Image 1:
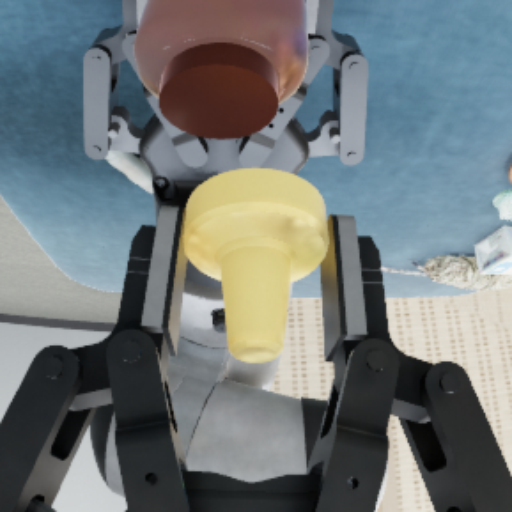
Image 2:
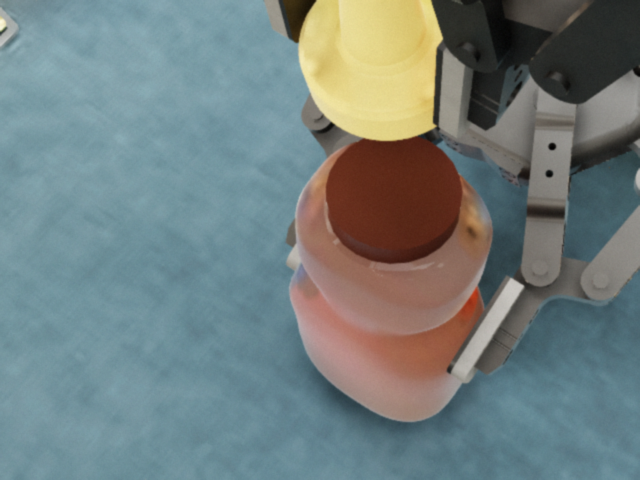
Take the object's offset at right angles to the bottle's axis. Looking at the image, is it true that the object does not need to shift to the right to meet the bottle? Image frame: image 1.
Yes
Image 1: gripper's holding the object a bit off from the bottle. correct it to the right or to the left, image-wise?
to the left
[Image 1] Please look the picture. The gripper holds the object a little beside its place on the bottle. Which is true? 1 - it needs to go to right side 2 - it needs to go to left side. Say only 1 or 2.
2
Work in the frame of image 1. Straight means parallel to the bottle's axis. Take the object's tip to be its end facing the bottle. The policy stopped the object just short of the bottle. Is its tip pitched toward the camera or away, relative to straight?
Its tip is pitched away from the camera.
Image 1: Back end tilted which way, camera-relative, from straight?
Toward the camera.
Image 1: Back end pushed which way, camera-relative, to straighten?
Away from the camera.
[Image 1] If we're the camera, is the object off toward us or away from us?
away from us
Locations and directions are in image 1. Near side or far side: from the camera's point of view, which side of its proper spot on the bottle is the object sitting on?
Far side
